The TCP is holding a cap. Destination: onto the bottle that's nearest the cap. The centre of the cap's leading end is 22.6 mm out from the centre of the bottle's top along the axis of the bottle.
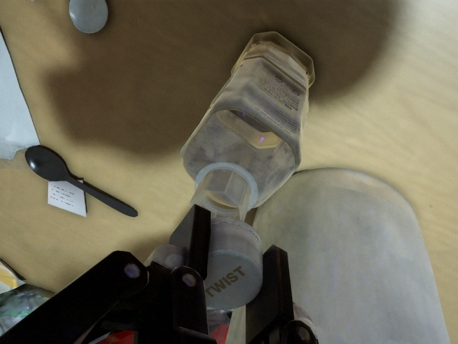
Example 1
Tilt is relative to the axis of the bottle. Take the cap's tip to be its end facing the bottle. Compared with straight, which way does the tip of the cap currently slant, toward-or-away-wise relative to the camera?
Away from the camera
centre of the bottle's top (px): (216, 213)
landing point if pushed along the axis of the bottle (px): (234, 217)
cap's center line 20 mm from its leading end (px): (224, 280)
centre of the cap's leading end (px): (223, 248)
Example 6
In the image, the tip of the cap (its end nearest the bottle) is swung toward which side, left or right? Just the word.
left
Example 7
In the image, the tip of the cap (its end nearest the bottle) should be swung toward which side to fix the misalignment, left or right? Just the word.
right
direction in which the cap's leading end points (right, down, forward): [-0.02, -0.46, 0.89]
